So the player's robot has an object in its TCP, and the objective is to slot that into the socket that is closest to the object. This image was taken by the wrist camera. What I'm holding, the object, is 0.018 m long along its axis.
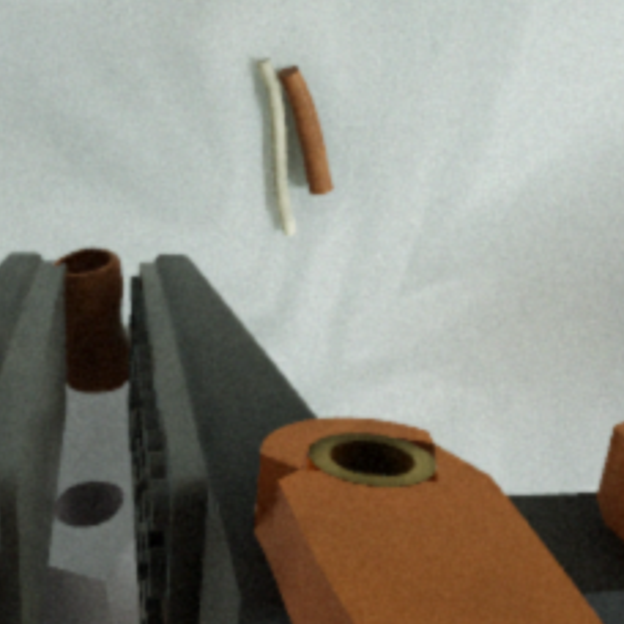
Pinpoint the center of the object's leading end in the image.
(101, 380)

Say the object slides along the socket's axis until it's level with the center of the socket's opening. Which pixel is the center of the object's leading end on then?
(121, 518)

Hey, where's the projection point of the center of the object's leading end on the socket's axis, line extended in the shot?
(65, 367)

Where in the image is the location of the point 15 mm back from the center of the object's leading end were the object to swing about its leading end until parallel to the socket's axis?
(86, 278)

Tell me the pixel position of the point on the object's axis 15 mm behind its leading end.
(88, 279)

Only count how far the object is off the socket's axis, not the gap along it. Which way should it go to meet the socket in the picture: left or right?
Left

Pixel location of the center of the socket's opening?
(89, 503)

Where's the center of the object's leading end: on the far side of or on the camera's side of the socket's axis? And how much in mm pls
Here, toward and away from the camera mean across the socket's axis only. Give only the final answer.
camera's side, 4 mm

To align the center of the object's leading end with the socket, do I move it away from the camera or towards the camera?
away

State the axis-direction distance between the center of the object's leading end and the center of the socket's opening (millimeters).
25 mm

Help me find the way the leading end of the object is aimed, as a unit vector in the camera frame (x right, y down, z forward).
[0.09, 0.81, 0.58]

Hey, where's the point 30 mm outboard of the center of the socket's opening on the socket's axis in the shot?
(60, 334)
